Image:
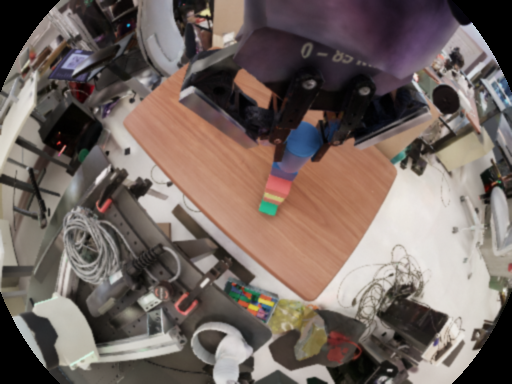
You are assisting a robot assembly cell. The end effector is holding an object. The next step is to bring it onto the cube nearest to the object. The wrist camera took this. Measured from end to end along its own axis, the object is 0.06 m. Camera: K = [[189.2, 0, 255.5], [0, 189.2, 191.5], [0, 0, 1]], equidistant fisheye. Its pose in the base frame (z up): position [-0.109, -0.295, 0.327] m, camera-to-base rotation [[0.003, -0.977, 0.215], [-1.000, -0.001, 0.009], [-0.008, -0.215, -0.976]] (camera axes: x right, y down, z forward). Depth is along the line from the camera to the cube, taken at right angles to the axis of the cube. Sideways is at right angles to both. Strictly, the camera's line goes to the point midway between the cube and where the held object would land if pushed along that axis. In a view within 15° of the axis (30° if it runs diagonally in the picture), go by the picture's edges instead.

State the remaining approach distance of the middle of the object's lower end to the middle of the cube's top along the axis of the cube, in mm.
Hard to tell from this far: about 0 to 18 mm. A closer look would help.
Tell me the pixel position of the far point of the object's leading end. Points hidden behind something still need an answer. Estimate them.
(295, 147)
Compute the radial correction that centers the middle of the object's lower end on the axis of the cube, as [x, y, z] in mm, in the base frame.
[3.9, 0.8, 0.0]
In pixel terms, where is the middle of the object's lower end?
(290, 159)
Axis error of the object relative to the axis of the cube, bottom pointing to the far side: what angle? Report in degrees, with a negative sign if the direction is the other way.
6.9
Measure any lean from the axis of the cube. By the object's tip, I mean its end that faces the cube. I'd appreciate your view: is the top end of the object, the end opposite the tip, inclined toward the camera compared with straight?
Yes
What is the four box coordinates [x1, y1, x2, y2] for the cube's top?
[271, 143, 304, 174]
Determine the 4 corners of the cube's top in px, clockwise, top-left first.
(279, 143), (304, 151), (297, 174), (271, 166)
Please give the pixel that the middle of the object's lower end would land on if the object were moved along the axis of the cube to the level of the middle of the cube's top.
(289, 161)
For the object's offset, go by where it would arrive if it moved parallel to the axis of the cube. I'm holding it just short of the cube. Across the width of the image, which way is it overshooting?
To the right.
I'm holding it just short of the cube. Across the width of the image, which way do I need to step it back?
To the left.
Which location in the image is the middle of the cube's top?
(288, 158)
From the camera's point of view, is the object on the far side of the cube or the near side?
The near side
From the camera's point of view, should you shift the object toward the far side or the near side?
The far side
